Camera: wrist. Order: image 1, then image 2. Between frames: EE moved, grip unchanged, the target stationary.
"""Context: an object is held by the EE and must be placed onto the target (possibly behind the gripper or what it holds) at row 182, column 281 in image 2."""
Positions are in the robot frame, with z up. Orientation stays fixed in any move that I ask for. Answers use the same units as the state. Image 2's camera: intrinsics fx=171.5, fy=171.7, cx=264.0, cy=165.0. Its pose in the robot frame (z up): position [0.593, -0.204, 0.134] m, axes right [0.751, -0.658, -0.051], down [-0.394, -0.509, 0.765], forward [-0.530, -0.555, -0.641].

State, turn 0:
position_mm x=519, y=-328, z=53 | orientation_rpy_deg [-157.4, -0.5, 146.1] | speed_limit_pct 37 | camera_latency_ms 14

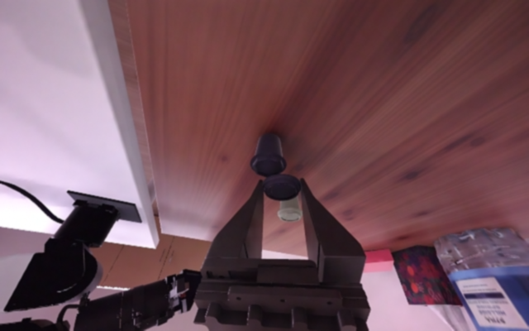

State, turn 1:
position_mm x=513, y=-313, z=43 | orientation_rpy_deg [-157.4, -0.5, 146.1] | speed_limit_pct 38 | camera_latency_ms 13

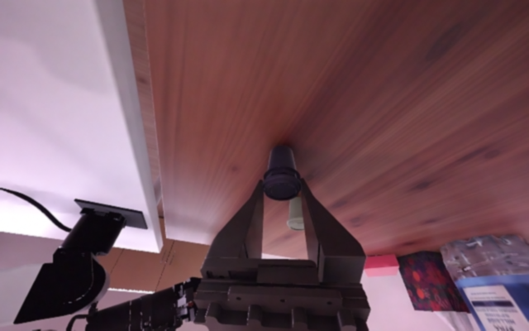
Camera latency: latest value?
13 ms

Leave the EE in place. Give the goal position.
x=513, y=-313, z=43
